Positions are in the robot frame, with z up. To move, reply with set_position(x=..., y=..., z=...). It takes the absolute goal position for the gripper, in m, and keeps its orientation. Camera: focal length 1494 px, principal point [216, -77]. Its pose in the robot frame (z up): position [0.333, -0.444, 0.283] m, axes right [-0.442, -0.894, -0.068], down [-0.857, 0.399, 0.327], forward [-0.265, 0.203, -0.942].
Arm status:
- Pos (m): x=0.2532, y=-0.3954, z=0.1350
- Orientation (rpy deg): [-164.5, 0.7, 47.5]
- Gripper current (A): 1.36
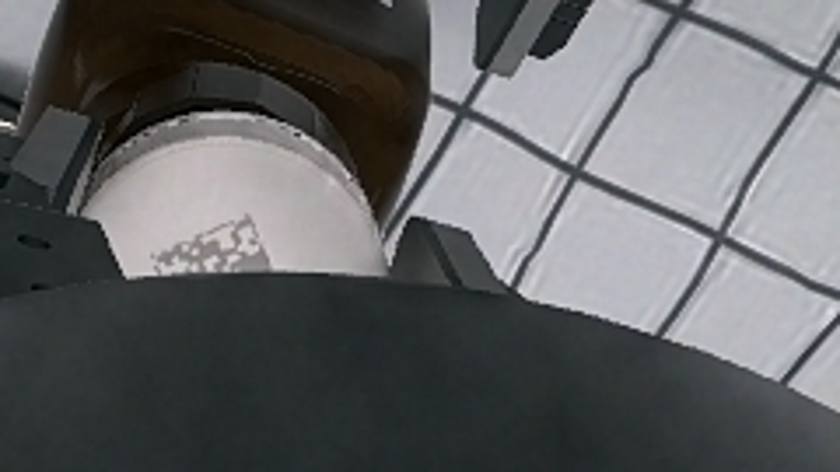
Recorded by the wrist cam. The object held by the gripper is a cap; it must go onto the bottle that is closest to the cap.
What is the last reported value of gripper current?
1.36 A
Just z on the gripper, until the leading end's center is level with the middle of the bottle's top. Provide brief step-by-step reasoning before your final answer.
Now at x=0.2532, y=-0.3954, z=0.1350
Move by x=0.0000, y=0.0000, z=-0.0183
x: 0.2532 + 0.0000 = 0.2532
y: -0.3954 + 0.0000 = -0.3954
z: 0.1350 - 0.0183 = 0.1167
=> set_position(x=0.2532, y=-0.3954, z=0.1167)
